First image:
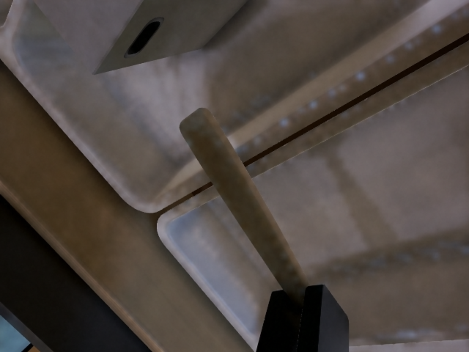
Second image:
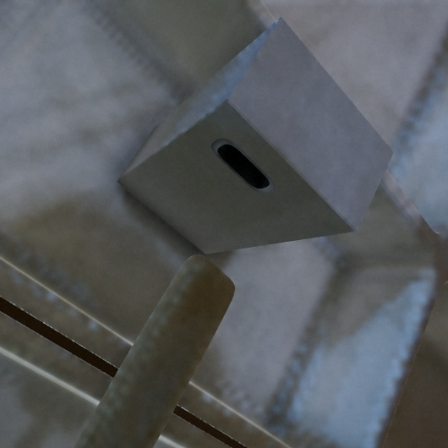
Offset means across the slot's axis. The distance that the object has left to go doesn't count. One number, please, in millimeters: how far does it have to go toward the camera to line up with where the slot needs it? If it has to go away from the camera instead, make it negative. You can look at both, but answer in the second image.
-6.5 mm
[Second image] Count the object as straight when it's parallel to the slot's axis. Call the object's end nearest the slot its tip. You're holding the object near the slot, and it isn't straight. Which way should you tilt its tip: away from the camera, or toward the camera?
toward
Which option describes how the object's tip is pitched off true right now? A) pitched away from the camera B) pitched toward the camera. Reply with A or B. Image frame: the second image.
A
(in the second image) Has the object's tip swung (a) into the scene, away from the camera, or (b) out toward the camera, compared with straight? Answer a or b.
a
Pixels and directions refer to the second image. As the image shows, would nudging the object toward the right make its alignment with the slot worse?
Yes
